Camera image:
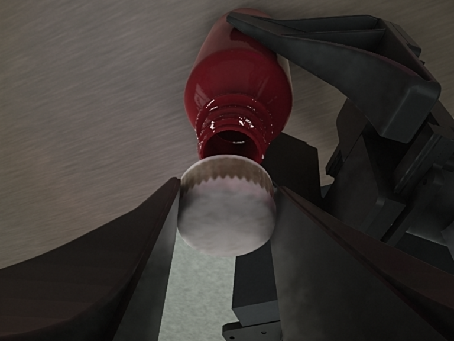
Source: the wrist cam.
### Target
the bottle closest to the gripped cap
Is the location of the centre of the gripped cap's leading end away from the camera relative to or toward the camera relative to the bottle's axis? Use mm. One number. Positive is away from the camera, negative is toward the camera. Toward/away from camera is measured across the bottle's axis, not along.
-4

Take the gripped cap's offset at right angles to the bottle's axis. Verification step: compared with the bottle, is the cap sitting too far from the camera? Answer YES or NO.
NO

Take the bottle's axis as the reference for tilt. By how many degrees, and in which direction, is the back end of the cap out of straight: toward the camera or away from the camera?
4°, away from the camera

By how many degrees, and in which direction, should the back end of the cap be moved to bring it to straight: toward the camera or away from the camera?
4°, toward the camera

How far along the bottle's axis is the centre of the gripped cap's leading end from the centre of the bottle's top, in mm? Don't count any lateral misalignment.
29 mm

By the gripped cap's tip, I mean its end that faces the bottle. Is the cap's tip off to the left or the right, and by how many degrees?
The left, 7°

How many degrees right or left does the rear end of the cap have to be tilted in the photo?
7° left.

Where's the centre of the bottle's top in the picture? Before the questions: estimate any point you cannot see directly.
(230, 154)

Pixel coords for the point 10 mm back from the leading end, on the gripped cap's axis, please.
(226, 214)

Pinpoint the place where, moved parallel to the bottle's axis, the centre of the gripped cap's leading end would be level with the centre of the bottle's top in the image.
(231, 145)

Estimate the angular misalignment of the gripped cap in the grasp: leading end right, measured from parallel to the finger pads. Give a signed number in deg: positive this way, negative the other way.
-1

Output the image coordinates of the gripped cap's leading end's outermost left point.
(177, 189)

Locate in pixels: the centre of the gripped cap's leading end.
(225, 191)
